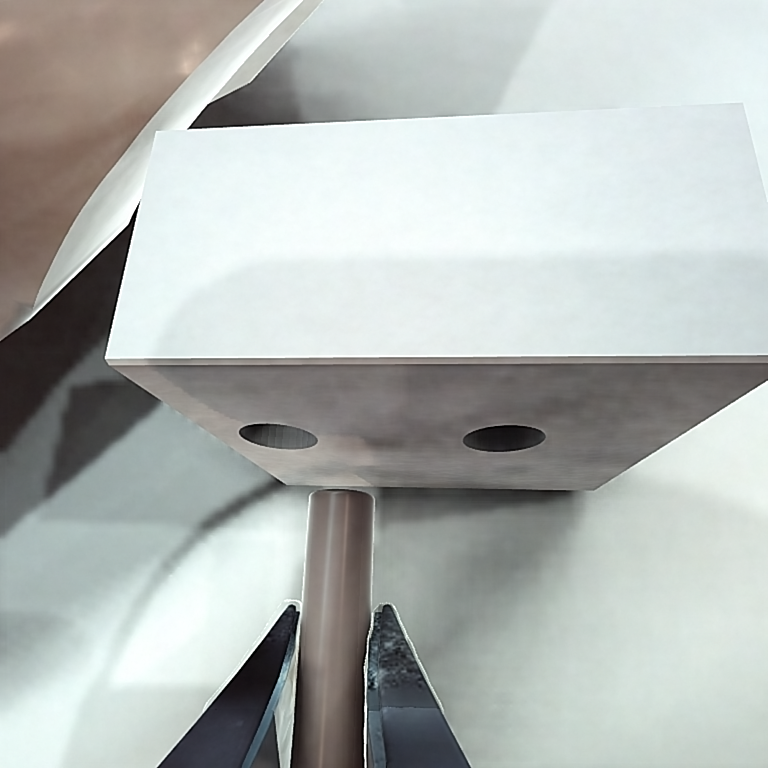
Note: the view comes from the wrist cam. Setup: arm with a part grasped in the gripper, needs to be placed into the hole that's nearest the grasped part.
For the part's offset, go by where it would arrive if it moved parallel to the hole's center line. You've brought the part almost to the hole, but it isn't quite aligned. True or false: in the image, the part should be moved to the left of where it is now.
True
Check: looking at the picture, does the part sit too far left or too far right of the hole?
Too far right
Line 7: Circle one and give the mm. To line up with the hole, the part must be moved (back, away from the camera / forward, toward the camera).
Forward, toward the camera, 4.6 mm
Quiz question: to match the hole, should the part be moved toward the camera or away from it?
Toward it
